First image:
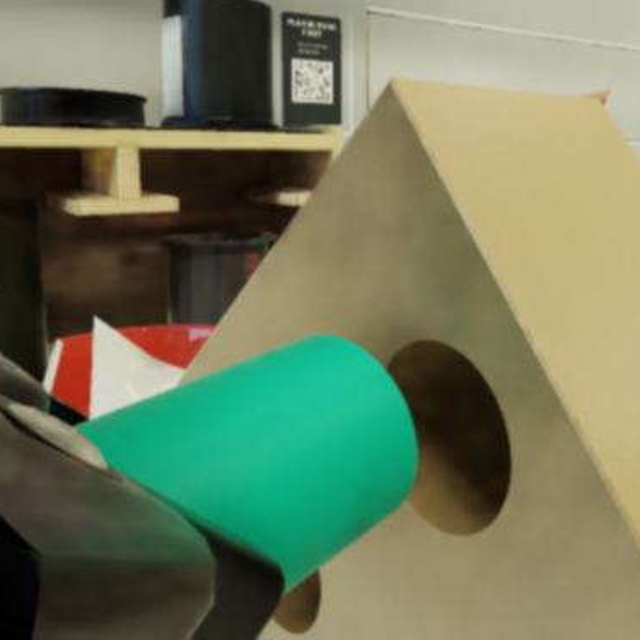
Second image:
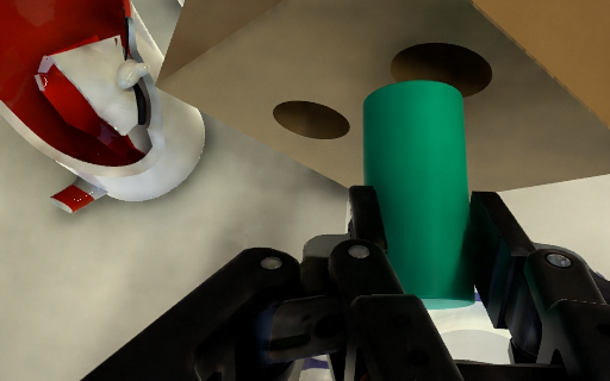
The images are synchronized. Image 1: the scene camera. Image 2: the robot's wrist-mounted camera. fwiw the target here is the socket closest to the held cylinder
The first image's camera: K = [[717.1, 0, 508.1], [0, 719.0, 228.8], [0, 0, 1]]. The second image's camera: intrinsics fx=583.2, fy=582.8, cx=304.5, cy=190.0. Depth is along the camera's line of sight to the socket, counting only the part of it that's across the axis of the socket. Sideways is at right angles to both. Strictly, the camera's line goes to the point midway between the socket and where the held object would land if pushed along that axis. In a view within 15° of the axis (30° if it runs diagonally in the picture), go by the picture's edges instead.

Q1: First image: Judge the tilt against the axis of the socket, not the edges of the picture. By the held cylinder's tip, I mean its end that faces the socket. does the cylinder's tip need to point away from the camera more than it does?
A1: no

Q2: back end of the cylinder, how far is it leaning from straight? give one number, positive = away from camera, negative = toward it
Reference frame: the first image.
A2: -7°

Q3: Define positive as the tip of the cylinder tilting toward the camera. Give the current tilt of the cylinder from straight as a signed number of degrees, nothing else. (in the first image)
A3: -7

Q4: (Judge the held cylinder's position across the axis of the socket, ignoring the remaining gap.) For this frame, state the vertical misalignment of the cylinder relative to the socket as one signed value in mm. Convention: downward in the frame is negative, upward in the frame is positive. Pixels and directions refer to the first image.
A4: +6.4 mm

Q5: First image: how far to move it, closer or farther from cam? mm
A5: closer, 4.3 mm

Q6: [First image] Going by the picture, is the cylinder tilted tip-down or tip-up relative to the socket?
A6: tip-up

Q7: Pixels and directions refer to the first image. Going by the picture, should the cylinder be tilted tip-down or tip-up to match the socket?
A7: tip-down

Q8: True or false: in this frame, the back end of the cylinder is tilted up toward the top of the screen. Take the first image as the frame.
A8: False
